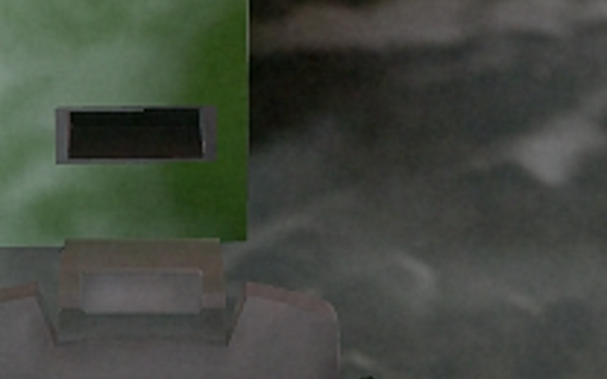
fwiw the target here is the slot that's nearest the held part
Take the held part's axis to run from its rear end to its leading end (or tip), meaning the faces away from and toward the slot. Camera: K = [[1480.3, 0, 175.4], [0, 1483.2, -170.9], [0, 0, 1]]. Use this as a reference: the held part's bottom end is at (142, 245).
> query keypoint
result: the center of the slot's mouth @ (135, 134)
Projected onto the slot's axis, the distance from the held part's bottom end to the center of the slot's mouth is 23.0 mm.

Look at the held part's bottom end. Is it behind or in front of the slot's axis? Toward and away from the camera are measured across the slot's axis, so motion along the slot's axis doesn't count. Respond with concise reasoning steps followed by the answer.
Leading end at (142, 245), slot at (135, 134)
Gap along the axis ≈ 23.0 mm
Pushed straight in, it lands at (140, 103)
Its miss has a component of 31.3 px toward the viewer
Scale that way ≈ 11.06 px/mm
Offset = 31.3 / 11.06 = 2.8 mm
Answer: In front

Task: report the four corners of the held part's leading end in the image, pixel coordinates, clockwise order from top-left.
(65, 232), (219, 232), (219, 259), (65, 259)

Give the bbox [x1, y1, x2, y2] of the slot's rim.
[66, 109, 203, 160]

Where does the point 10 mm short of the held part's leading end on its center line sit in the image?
(141, 327)

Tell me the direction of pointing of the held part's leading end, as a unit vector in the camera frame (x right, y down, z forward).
[-0.02, -0.23, 0.97]

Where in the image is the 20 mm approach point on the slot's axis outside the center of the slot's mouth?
(136, 260)

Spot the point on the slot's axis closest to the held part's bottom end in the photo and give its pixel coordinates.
(137, 283)
